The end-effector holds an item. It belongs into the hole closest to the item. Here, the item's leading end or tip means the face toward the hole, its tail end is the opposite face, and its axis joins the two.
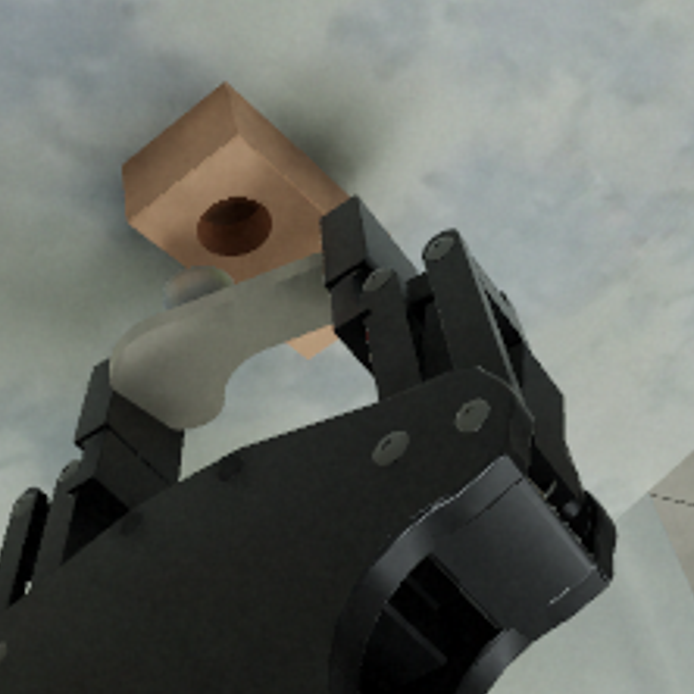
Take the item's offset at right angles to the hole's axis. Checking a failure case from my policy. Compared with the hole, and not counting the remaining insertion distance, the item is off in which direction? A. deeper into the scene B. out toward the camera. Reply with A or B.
B
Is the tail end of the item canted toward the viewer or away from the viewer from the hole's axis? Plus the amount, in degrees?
1° away
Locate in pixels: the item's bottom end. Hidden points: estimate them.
[197, 283]
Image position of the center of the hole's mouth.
[234, 227]
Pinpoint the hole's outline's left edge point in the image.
[196, 234]
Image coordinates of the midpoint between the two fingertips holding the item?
[248, 334]
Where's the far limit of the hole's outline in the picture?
[239, 255]
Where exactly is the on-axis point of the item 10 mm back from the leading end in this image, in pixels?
[204, 324]
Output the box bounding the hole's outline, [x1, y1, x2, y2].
[196, 197, 272, 256]
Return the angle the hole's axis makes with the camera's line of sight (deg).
40
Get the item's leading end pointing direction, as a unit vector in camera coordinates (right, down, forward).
[-0.16, -0.66, 0.73]
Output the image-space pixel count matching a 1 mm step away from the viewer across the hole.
4.2
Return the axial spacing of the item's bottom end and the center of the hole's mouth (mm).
16.3
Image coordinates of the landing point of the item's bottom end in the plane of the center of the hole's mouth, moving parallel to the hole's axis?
[187, 222]
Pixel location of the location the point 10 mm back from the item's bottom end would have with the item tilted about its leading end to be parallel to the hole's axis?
[203, 324]
